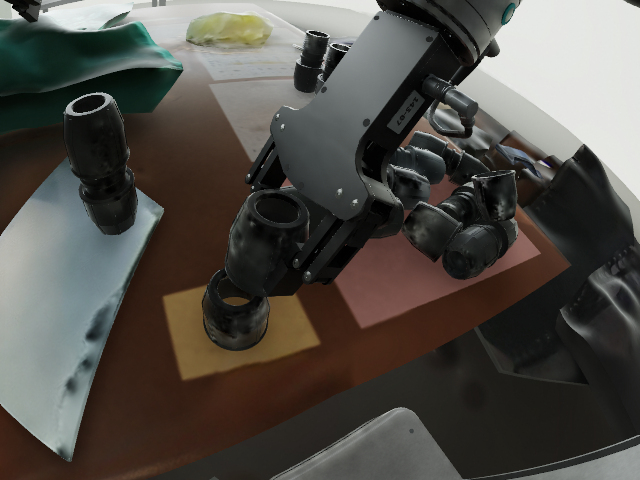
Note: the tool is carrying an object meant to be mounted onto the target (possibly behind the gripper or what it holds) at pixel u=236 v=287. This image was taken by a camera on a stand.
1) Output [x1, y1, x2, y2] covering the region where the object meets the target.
[180, 160, 350, 330]
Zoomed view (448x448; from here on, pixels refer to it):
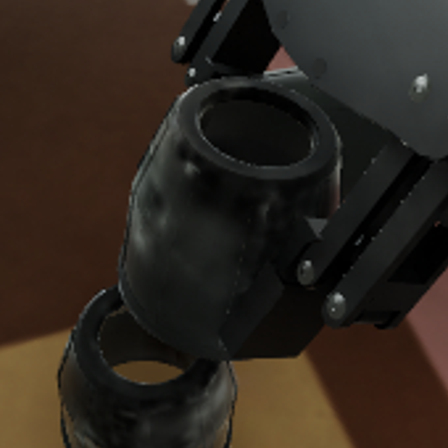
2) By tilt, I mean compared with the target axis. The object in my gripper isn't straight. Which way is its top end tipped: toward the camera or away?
Away from the camera.
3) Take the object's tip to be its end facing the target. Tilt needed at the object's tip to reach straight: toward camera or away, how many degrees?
Away, 7°
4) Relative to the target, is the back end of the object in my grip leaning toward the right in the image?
Yes
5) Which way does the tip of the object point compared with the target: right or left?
Left
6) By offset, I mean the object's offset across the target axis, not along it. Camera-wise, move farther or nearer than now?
Nearer
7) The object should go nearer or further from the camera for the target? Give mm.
Nearer, 13.2 mm.
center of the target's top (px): [148, 336]
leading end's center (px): [217, 280]
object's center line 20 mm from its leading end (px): [233, 219]
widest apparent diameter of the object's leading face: 201 px
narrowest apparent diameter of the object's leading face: 149 px
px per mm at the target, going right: 4.4
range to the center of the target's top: 19.9 cm
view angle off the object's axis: 43 degrees
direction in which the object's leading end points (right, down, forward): [-0.29, 0.71, 0.64]
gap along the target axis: 6.3 mm
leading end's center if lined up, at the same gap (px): [149, 322]
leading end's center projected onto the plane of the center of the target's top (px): [215, 295]
